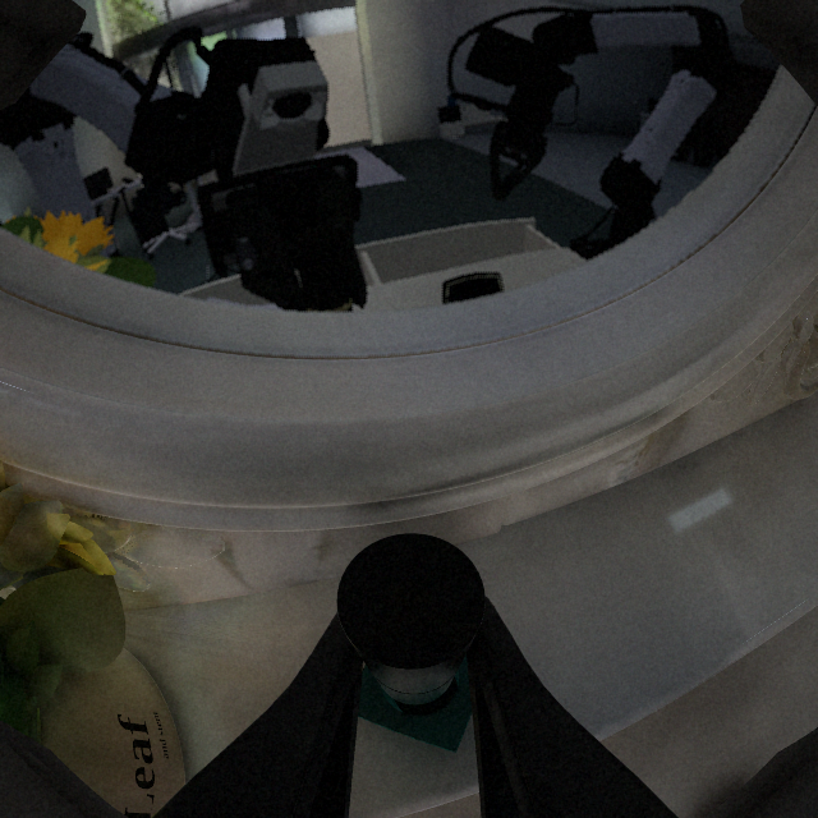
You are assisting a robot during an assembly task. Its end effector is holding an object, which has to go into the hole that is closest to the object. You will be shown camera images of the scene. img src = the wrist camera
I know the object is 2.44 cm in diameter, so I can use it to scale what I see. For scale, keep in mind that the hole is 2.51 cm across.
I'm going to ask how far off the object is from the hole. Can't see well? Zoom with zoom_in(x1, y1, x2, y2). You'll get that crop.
zoom_in(320, 610, 510, 800)
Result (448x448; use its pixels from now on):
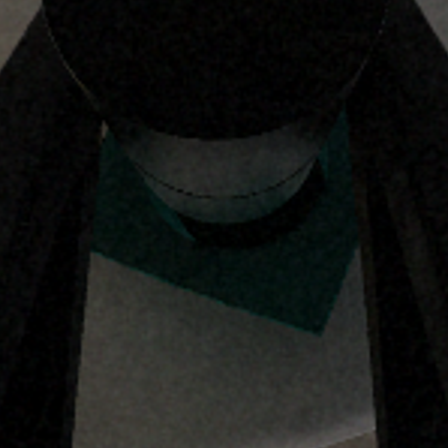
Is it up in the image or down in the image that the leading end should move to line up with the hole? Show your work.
Leading end at (225, 139), hole at (234, 162)
Gap along the axis ≈ 1.0 mm
Pushed straight in, it lands at (225, 141)
Its miss has a component of 21.7 px up in the image
Scale that way ≈ 6.81 px/mm
Offset = 21.7 / 6.81 = 3.2 mm
=> Down
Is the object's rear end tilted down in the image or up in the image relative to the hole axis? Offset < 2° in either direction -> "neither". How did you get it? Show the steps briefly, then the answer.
Leading end at (225, 139)
50 mm back along its center line: (219, 53)
If it were straight, that would be at (181, 54)
The difference has a component of 0.8 px up in the image
At about 10.23 px/mm, that's 0.8 / 10.23 = 0.1 mm
Its rear end leans asin(0.1 / 50) = 0° that way
=> neither
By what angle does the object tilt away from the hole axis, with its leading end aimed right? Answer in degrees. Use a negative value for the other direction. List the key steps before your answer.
Leading end at (225, 139)
50 mm back along its center line: (219, 53)
If it were straight, that would be at (181, 54)
The difference has a component of 37.7 px right
At about 11.02 px/mm, that's 37.7 / 11.02 = 3.4 mm
Its rear end leans asin(3.4 / 50) = 4° that way, so its leading end points left
=> -4
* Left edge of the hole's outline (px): (142, 162)
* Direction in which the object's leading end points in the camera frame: [0.02, 0.71, 0.70]
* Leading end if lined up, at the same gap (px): (234, 161)
